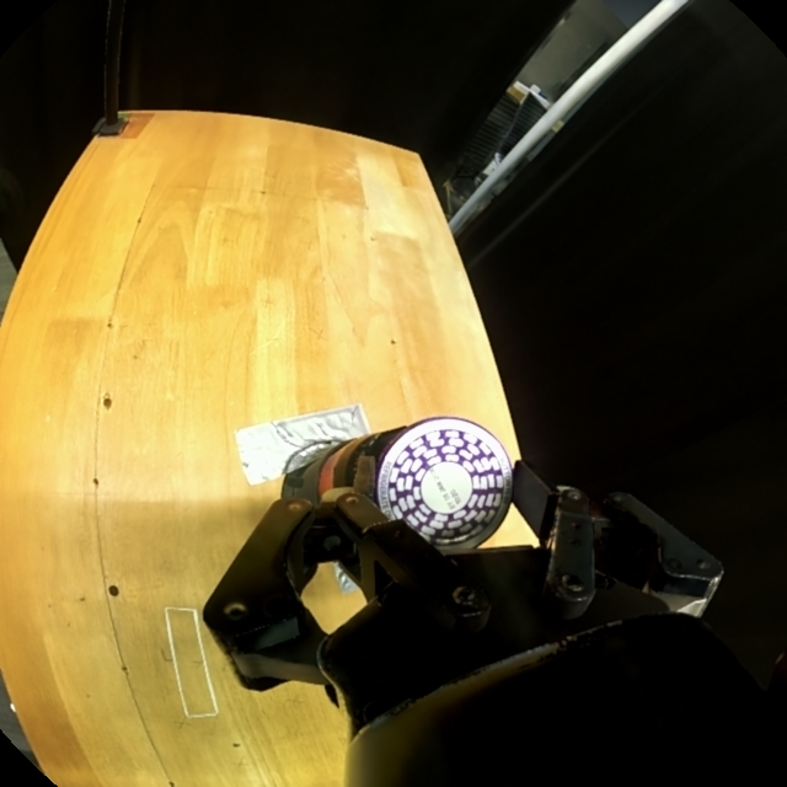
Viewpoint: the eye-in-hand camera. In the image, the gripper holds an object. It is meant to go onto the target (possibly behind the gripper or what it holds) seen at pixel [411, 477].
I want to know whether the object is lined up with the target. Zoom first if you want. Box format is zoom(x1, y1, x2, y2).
zoom(300, 370, 540, 610)
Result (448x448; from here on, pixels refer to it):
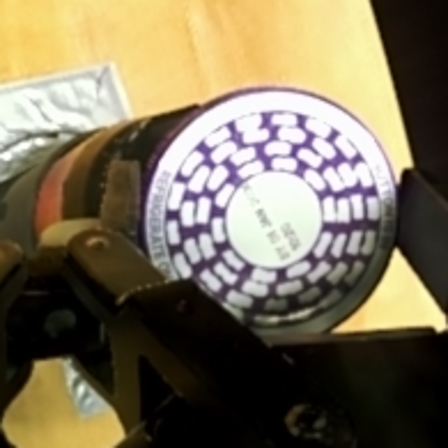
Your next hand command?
Swing the object's rear end 7 degrees up in the image and 25 degrees farther from the camera, pivoting on its leading end. Shift the object 0.0092 m up in the image and 0.0032 m farther from the camera. Then push it straight on.
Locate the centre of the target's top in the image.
(208,200)
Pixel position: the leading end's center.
(268,217)
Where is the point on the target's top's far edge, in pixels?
(287,177)
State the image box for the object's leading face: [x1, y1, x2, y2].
[136, 86, 391, 343]
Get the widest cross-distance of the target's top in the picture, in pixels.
198
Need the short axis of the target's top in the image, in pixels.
172
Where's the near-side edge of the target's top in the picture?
(117,223)
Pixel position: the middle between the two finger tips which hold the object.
(266,189)
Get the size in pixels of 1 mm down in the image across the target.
3.3
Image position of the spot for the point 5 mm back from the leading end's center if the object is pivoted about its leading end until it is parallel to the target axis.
(279,214)
